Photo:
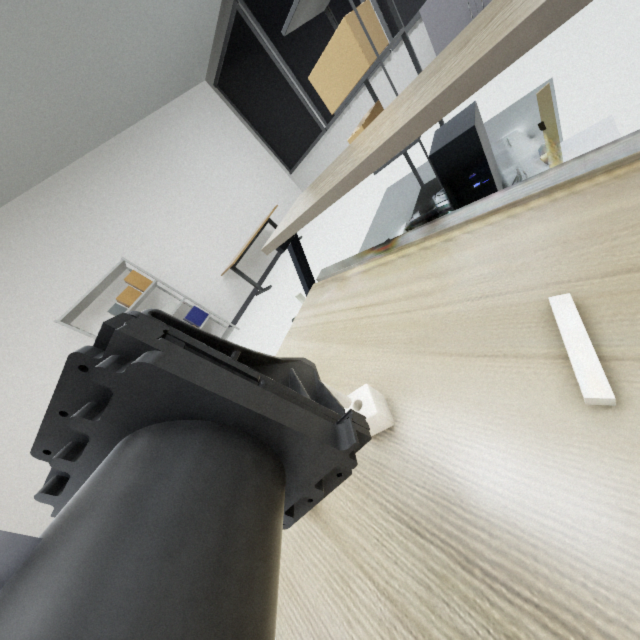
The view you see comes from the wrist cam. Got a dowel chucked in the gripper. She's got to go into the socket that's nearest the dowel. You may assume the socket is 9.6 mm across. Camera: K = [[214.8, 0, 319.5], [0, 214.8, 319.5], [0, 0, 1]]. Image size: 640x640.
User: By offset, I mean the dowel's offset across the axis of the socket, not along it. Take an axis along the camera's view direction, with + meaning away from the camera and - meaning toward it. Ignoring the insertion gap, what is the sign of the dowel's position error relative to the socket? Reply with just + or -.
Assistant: -
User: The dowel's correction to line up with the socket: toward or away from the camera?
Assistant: Away
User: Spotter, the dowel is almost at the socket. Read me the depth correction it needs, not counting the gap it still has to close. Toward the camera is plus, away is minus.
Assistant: -3.0 mm
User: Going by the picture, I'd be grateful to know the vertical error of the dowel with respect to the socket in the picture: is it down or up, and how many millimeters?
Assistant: Down, 2.7 mm
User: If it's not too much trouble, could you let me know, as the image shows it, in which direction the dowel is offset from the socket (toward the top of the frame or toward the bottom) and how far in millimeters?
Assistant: Toward the bottom of the frame, 2.7 mm
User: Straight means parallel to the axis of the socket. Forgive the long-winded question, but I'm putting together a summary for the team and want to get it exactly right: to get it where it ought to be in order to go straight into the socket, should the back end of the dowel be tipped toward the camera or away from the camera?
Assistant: Toward
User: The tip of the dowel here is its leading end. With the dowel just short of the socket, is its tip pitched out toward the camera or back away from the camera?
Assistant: Out toward the camera
